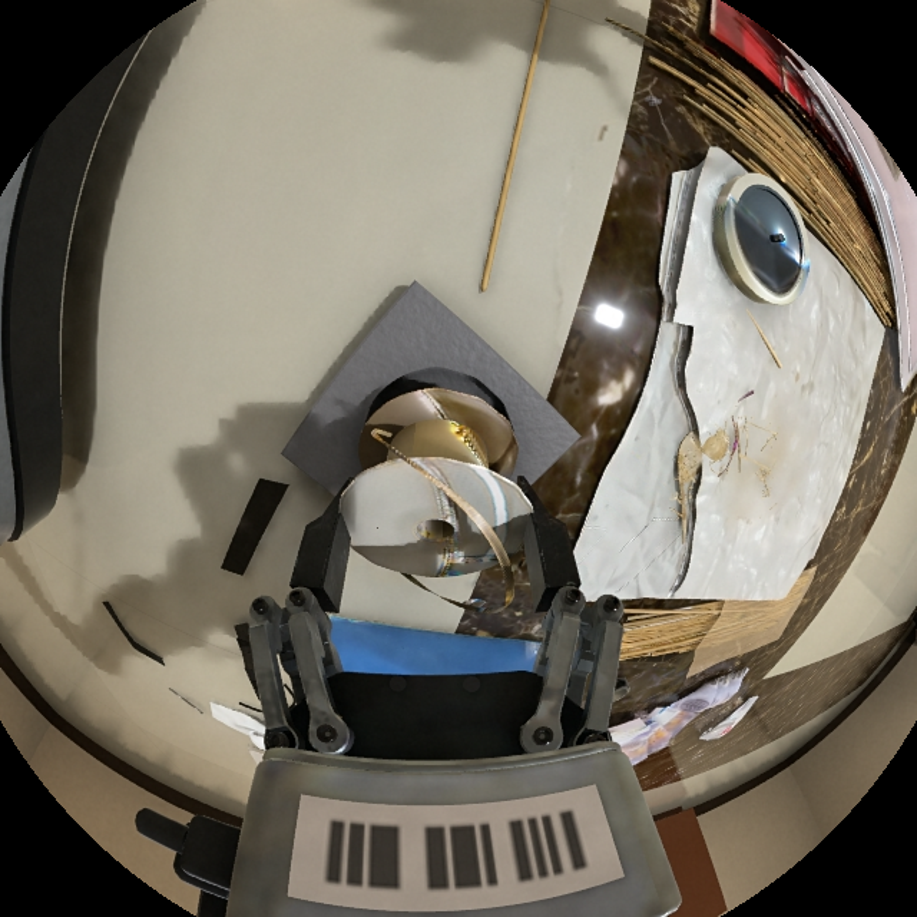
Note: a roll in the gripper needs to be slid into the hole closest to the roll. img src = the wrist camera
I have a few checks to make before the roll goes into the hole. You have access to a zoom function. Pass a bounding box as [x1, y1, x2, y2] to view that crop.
[240, 260, 610, 630]
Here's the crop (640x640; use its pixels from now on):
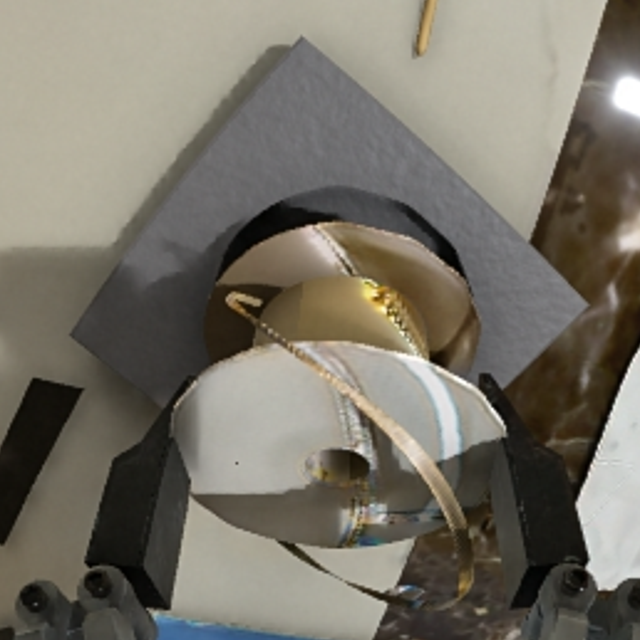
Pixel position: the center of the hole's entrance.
[340, 321]
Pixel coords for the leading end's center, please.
[342, 341]
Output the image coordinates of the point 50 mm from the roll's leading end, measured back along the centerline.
[339, 493]
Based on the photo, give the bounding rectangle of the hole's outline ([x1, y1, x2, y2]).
[207, 188, 474, 436]
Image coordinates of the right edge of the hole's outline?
[474, 327]
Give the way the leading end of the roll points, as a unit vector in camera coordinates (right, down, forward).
[-0.02, -0.68, 0.74]
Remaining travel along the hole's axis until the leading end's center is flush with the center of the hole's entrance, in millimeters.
14.7 mm
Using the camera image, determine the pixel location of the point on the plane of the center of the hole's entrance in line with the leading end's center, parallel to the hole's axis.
[343, 322]
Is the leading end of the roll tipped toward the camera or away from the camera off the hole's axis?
toward
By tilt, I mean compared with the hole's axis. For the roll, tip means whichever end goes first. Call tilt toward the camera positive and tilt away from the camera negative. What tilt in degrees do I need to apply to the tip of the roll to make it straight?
-20°
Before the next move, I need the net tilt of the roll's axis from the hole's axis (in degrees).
20 deg
